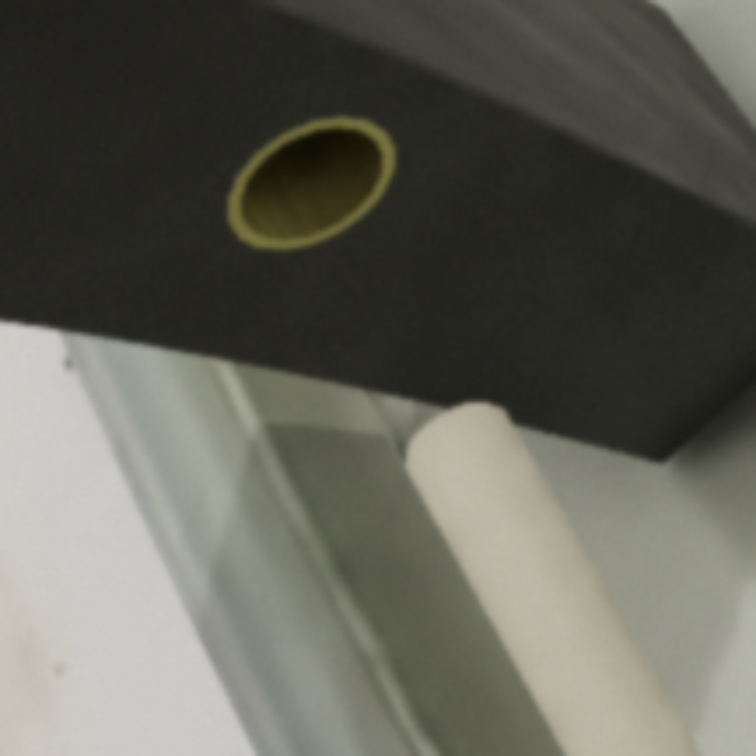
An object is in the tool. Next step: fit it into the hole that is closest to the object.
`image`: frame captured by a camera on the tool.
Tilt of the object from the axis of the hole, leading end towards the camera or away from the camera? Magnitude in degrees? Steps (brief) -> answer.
If it were straight, the object would be seen about 57° from end-on
It's seen about 64° from end-on
Its back end leans 64 - 57 = 7° away from the camera, so its leading end points towards the camera
=> Towards, 7°
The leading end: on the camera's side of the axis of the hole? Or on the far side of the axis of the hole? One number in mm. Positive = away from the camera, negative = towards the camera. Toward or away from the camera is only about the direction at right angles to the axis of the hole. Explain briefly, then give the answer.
Leading end at (451, 432), hole at (312, 185)
Gap along the axis ≈ 17.6 mm
Pushed straight in, it lands at (353, 256)
Its miss has a component of 82.7 px away from the camera
Scale that way ≈ 9.37 px/mm
Offset = 82.7 / 9.37 = 8.8 mm
=> 8.8
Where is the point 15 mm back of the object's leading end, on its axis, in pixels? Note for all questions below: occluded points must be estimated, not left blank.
(556, 619)
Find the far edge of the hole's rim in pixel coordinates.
(335, 225)
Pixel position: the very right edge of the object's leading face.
(502, 404)
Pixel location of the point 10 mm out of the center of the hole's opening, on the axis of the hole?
(367, 282)
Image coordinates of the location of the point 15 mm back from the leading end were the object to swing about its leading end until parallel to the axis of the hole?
(550, 608)
